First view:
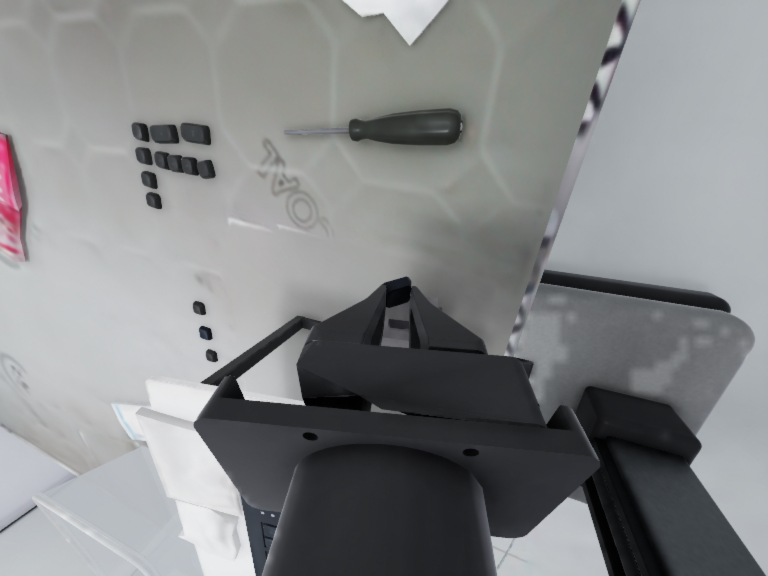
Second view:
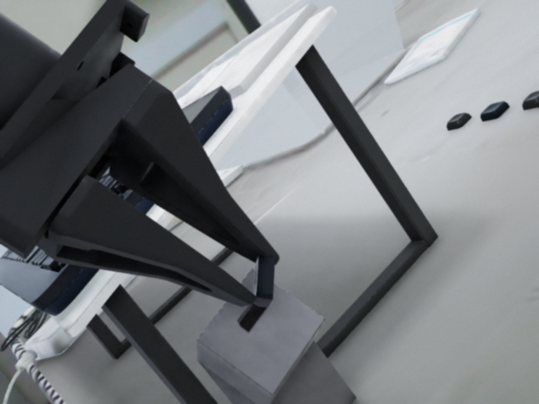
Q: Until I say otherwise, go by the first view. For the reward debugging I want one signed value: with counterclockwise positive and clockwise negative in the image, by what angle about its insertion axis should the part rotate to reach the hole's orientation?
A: -32°
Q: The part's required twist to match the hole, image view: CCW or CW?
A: CW
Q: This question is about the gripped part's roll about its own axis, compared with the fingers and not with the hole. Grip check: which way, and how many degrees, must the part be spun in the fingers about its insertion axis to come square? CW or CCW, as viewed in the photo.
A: CW 27°
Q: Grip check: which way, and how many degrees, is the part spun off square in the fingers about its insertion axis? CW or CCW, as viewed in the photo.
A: CCW 27°
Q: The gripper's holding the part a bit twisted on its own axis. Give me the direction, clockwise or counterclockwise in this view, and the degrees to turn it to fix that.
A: Clockwise, 27°
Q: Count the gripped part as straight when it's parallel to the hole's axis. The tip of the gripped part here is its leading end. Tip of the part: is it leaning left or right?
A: Left.
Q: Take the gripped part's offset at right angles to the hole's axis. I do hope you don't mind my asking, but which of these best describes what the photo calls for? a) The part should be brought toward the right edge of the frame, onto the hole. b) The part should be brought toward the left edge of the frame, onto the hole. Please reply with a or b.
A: a
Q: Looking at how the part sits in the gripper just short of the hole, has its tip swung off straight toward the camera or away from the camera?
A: Its tip has swung 4° toward the camera.
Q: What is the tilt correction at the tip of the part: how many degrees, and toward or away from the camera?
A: 4° away from the camera
